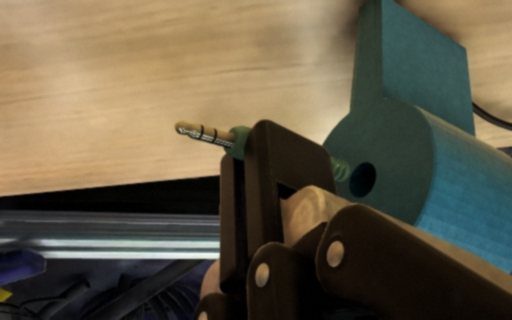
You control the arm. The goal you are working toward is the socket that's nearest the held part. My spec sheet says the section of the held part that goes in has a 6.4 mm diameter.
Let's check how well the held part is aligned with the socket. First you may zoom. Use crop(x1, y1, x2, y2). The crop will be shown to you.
crop(310, 130, 410, 230)
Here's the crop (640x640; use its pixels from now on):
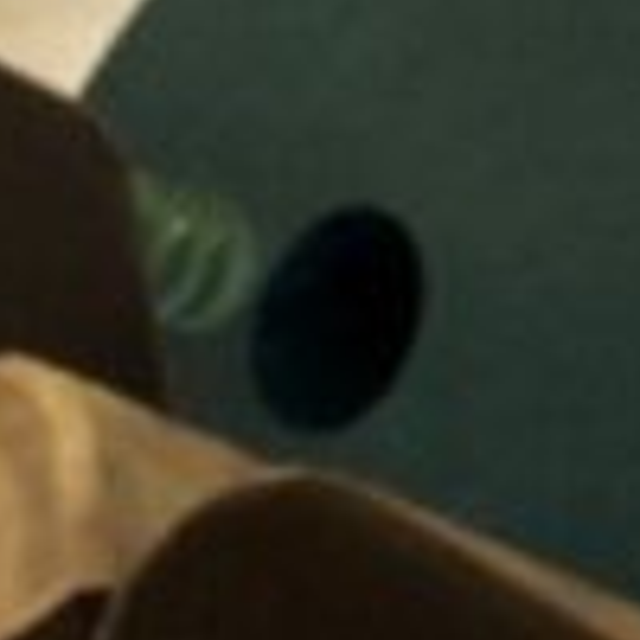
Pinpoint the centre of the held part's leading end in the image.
(206,263)
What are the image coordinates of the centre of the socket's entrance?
(335,319)
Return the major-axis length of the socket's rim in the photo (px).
238
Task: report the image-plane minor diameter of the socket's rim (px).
159
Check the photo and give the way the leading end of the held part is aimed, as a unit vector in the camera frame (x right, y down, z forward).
[0.79, 0.20, 0.58]
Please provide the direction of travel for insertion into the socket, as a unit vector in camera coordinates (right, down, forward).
[0.80, 0.30, 0.51]
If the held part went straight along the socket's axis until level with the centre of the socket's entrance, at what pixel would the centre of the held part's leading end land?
(293,298)
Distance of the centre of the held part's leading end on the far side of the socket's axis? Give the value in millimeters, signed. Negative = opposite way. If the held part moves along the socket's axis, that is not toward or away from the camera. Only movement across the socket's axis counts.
2.9
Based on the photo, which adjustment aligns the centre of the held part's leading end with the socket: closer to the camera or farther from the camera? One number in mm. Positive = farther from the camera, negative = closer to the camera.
-2.9
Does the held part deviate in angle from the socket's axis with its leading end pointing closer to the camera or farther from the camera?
farther
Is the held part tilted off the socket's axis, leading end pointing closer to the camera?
no
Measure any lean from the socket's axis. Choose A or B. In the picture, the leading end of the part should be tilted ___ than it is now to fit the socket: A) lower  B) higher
A
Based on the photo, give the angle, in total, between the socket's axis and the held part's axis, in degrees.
7
